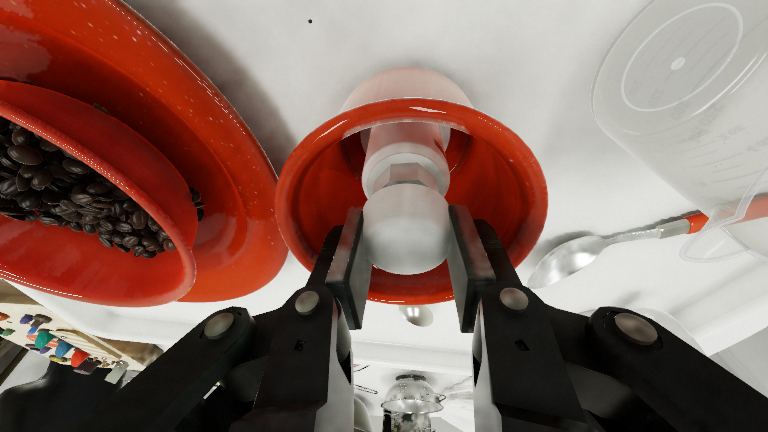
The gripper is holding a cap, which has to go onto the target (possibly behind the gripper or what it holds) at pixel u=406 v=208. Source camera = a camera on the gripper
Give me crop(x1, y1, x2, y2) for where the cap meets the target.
crop(350, 160, 500, 310)
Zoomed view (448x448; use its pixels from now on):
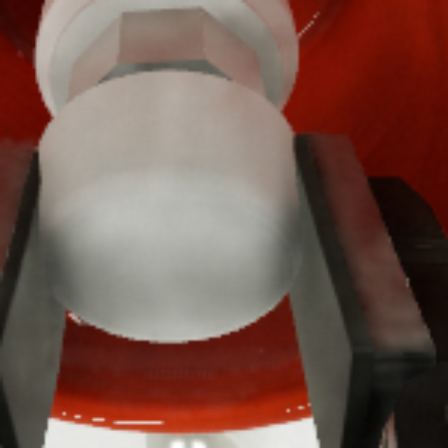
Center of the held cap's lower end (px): (166, 171)
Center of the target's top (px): (168, 144)
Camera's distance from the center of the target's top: 9.5 cm
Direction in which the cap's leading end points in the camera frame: [0.04, -0.73, 0.68]
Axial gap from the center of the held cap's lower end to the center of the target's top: 3.3 mm
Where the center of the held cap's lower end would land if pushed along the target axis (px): (166, 154)
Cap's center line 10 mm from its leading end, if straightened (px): (166, 228)
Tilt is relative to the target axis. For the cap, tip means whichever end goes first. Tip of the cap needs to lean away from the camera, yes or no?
Yes
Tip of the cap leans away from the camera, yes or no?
No
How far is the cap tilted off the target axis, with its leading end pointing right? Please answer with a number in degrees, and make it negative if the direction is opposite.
-0.5
